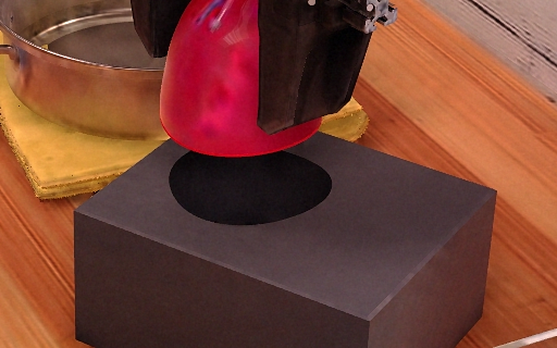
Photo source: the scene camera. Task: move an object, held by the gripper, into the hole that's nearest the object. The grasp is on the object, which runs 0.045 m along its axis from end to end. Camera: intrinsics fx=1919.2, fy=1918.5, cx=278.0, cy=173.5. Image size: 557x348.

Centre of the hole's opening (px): x=249, y=182
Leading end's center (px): x=240, y=117
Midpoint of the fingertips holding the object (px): x=239, y=79
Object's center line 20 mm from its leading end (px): x=242, y=50
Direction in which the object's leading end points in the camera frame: [-0.04, 0.85, 0.52]
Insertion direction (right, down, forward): [-0.04, 0.85, 0.52]
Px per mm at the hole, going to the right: 3.8
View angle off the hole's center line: 58 deg
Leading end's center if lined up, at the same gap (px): x=251, y=125
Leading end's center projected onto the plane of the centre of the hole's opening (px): x=237, y=174
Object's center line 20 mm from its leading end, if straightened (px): x=242, y=49
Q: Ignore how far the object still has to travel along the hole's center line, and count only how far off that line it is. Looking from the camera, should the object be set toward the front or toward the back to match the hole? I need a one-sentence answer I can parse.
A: It should be set toward the front.
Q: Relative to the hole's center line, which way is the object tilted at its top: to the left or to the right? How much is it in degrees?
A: 0 deg
